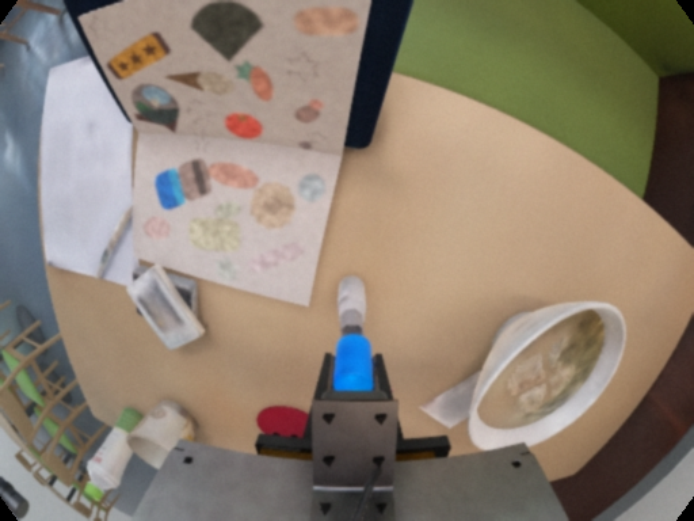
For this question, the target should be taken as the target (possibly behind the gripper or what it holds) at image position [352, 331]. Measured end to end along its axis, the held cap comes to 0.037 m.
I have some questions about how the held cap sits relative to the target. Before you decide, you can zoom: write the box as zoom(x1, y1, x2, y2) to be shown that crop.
zoom(280, 290, 420, 430)
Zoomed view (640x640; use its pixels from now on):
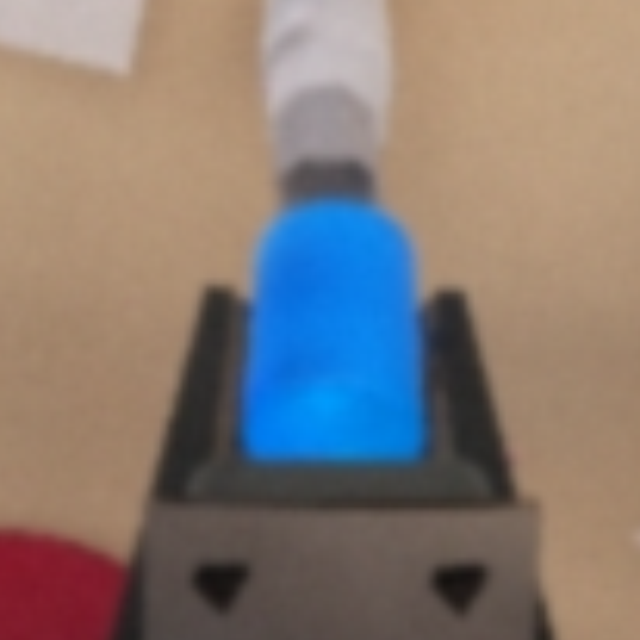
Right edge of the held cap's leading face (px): [414, 260]
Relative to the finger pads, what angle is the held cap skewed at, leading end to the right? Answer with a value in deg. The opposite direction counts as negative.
+0.1
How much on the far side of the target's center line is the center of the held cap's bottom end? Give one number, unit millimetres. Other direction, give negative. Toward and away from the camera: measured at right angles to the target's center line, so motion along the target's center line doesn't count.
-3.3
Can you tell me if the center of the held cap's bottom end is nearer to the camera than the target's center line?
Yes
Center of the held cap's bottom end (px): [334, 261]
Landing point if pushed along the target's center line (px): [332, 173]
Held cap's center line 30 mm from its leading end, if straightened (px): [337, 396]
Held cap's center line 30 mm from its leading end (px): [333, 404]
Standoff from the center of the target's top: 24.5 mm
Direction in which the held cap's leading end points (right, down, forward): [0.02, -0.39, 0.92]
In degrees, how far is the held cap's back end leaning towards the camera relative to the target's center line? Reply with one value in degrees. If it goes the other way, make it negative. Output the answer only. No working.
-2.8
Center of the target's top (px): [328, 189]
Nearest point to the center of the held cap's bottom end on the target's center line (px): [330, 279]
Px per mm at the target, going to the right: 6.0
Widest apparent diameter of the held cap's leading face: 159 px
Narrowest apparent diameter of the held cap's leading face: 119 px
